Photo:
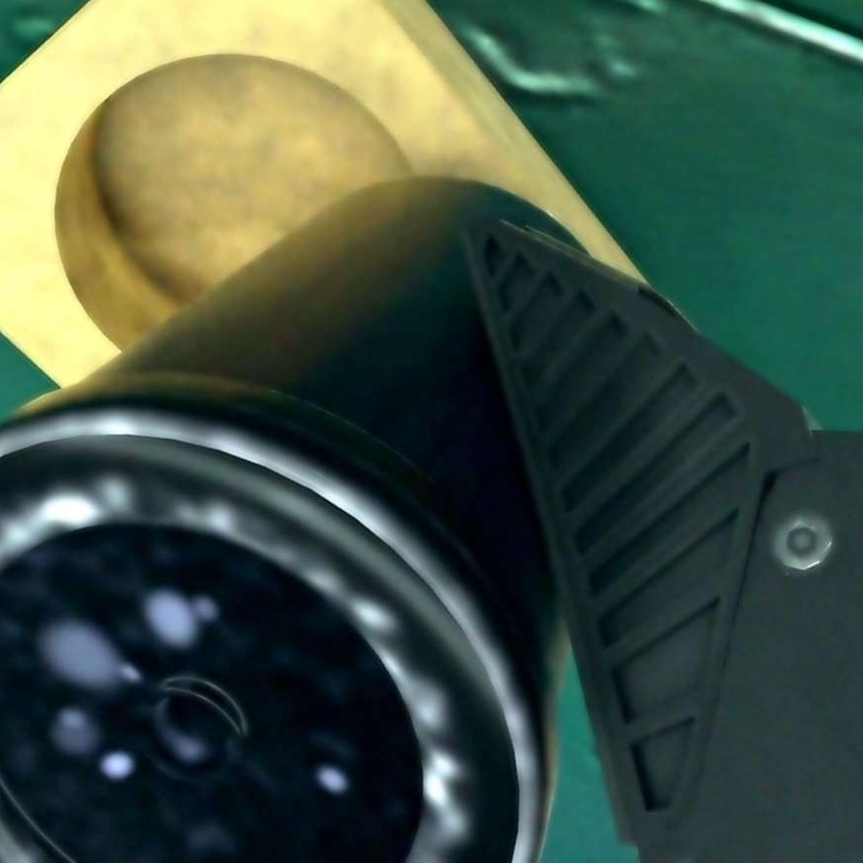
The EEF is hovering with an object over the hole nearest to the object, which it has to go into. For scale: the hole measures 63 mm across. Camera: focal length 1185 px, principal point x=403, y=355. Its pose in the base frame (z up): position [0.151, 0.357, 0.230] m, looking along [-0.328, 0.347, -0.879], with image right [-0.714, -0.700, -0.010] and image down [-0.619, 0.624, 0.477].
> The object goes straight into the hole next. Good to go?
No. Tilt the object's rear end 15 degrees to the right and 6 degrees further from the camera, pivoting on its leading end. Move the object 35 mm to the left and 8 mm nearer to the camera. Then slide it straight in.
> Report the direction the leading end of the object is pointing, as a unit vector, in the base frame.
[-0.27, -0.07, -0.96]
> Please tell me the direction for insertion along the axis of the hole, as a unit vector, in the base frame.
[0.00, 0.00, -1.00]
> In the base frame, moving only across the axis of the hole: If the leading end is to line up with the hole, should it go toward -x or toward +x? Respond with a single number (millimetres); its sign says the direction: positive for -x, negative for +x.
-33
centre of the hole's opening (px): x=241, y=239
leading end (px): x=439, y=360
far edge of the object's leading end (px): x=406, y=522
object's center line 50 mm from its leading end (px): x=346, y=499
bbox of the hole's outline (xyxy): [55, 53, 427, 399]
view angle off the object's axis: 24 degrees
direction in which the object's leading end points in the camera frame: [0.25, -0.34, 0.91]
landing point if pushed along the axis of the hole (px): x=437, y=310
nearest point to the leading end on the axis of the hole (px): x=226, y=285
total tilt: 16 degrees
